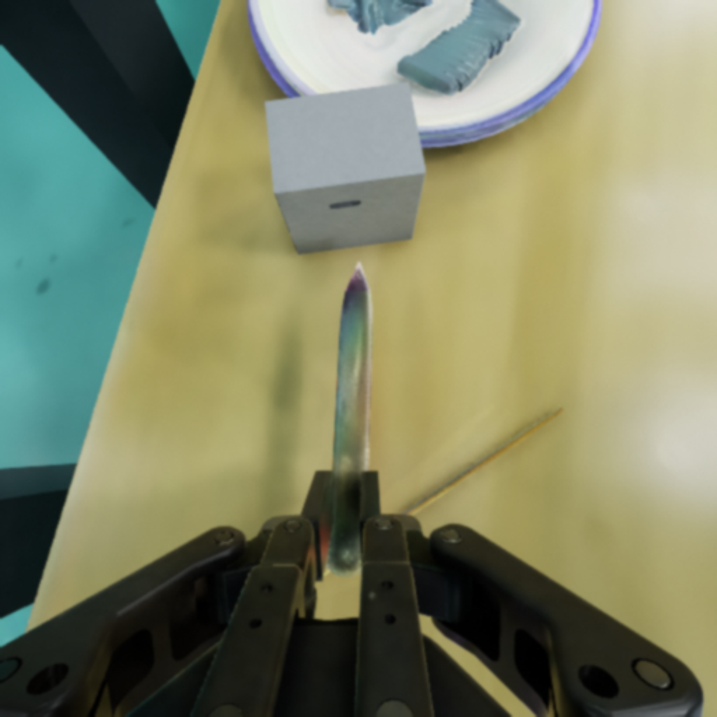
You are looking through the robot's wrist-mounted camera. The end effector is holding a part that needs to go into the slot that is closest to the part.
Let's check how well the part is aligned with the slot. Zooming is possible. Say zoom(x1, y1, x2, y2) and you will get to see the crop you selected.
zoom(250, 150, 500, 400)
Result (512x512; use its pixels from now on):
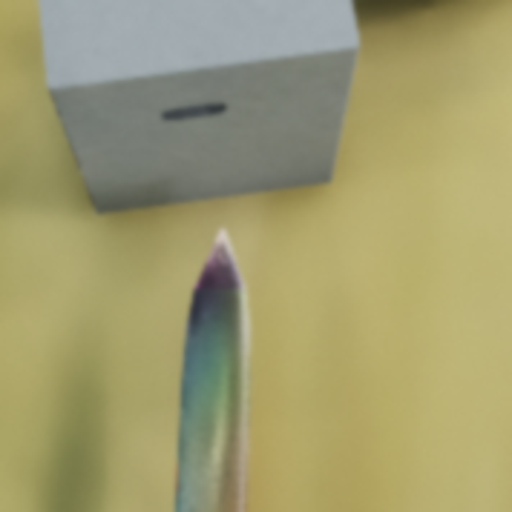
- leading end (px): (222,228)
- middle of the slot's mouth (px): (193,112)
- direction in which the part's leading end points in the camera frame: [0.04, -0.97, 0.22]
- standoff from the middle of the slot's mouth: 28.0 mm
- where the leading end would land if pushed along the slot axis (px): (207,119)
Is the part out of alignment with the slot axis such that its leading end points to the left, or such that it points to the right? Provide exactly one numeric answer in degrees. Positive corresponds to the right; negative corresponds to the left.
10
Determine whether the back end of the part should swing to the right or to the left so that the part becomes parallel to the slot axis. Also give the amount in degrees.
10 degrees right
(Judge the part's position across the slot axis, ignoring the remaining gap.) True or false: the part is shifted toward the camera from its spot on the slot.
False
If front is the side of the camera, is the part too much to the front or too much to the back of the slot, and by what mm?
Too much to the back, 3.8 mm.
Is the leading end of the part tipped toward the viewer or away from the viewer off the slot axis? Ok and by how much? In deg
1 degree away
